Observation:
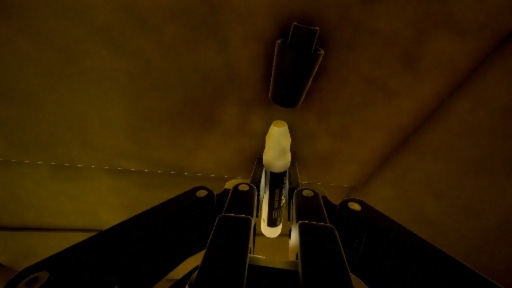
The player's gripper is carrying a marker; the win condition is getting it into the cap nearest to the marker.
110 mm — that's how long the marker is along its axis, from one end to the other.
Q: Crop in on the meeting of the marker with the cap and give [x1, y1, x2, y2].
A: [200, 80, 330, 210]
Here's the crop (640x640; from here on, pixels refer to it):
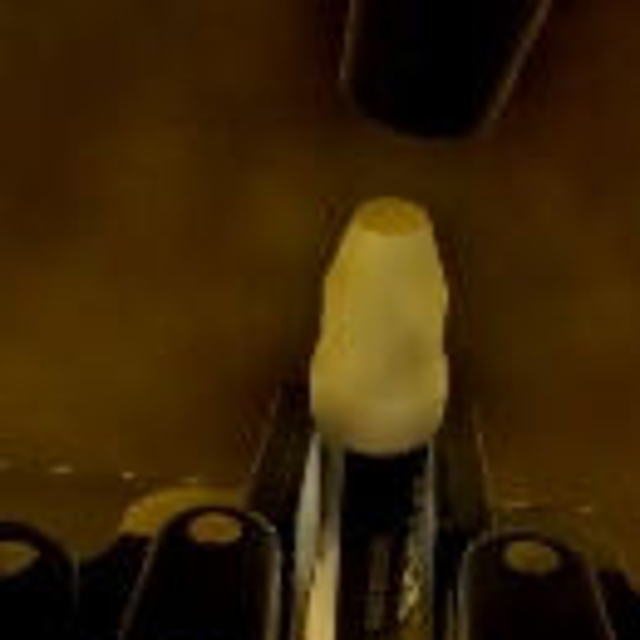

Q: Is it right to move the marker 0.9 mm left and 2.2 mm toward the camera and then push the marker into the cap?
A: Not yet. Swing the marker's rear end 10.3 deg left, pivoting on its leading end. Then make that move, and push it straight in.
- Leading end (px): [391, 216]
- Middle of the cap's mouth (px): [417, 98]
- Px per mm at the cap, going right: 10.3
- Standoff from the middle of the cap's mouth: 15.0 mm
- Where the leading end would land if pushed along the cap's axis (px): [428, 91]
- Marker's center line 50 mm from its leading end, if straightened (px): [307, 497]
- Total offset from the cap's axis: 2.4 mm
